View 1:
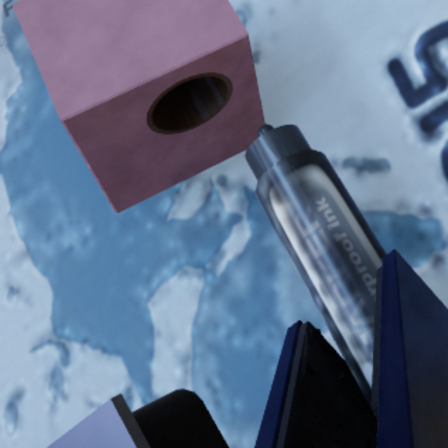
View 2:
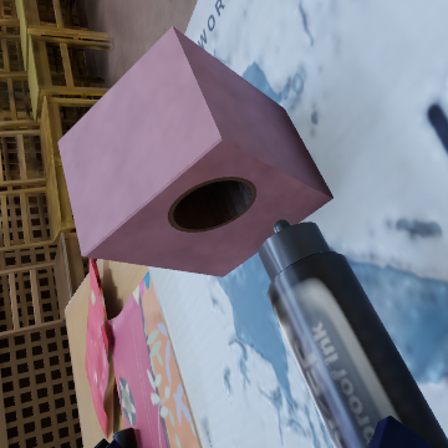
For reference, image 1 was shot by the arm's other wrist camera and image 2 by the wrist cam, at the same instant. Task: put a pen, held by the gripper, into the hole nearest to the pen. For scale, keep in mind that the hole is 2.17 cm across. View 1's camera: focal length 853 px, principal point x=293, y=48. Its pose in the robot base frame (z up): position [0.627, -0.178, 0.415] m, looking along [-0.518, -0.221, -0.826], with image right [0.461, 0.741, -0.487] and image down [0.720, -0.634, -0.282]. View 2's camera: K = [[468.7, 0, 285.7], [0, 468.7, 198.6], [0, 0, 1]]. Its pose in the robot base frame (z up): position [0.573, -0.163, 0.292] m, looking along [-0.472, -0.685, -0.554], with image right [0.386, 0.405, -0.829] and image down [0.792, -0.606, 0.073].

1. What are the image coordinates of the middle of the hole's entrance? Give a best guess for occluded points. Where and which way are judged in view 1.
x=190, y=104
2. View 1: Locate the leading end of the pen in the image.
x=262, y=125
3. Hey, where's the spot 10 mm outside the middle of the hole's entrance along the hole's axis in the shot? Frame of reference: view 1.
x=205, y=133
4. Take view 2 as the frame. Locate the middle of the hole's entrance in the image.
x=213, y=206
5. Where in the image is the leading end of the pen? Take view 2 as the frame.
x=278, y=220
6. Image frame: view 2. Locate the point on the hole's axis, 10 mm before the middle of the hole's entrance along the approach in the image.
x=225, y=237
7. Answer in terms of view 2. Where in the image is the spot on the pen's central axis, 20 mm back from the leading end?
x=314, y=292
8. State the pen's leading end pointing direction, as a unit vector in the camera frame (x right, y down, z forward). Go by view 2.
[-0.42, -0.79, 0.44]
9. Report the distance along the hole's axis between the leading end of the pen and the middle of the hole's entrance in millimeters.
14 mm
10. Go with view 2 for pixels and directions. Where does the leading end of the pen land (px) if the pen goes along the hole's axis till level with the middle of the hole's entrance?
x=258, y=178
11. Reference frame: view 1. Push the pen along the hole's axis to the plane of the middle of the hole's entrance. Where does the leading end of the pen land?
x=239, y=86
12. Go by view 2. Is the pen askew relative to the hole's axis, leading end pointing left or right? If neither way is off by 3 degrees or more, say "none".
none
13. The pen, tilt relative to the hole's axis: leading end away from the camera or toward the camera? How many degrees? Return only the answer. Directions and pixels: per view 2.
2 degrees toward
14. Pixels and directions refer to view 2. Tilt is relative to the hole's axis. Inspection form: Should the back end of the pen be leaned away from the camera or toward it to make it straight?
The back end should be leaned 2° toward the camera.
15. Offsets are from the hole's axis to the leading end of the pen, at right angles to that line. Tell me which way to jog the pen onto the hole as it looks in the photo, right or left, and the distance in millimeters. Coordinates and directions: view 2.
Left, 14 millimeters
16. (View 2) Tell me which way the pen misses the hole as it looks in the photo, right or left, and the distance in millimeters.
Right, 14 millimeters
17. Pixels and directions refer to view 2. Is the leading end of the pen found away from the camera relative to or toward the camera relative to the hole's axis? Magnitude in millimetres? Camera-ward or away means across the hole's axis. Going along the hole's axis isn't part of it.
4 mm toward
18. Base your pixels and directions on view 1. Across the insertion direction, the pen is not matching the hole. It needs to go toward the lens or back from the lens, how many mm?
Toward the lens, 5 mm.
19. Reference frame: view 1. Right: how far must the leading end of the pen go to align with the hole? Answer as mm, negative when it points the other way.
-14
